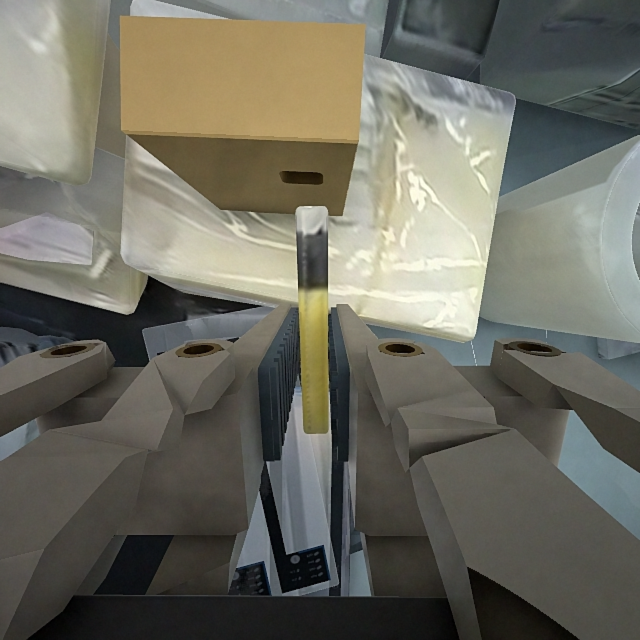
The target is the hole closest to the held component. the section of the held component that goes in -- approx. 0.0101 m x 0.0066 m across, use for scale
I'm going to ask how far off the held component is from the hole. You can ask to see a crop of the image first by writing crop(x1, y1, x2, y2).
crop(240, 120, 450, 330)
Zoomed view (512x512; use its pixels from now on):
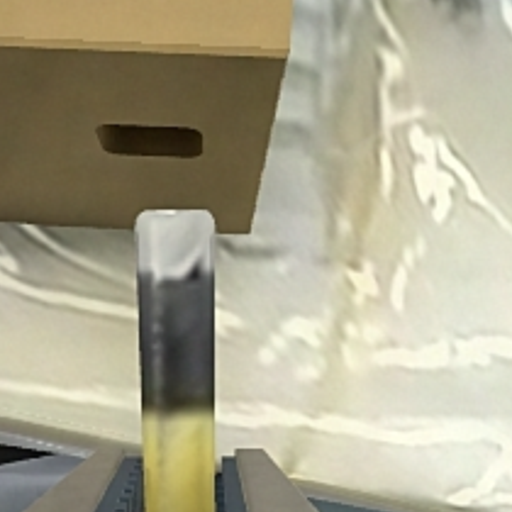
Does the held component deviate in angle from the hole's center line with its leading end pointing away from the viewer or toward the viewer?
toward
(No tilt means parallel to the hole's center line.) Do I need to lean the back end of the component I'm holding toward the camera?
Yes.
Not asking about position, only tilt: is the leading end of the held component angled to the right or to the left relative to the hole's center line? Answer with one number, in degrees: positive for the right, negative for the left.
-4.2
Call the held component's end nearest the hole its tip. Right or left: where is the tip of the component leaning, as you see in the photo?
left
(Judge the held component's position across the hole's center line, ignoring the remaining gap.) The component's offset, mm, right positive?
3.5 mm
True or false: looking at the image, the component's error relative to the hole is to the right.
True
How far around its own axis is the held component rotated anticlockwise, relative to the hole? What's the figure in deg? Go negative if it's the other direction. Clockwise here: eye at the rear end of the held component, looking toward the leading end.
-1.0
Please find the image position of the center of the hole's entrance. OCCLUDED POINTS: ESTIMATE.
[150, 141]
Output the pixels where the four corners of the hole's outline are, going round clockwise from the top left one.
[92, 123], [202, 128], [203, 158], [104, 154]
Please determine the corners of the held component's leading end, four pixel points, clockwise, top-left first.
[134, 210], [214, 208], [213, 211], [138, 212]
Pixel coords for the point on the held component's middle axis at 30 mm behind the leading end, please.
[179, 440]
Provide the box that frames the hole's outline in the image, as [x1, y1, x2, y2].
[92, 123, 203, 158]
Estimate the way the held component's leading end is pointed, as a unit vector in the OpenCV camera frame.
[-0.01, -0.95, -0.32]
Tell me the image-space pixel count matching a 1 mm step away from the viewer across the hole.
3.1
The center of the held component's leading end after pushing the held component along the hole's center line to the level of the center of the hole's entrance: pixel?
[178, 141]
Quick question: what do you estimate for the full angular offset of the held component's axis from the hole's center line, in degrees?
13.9 degrees
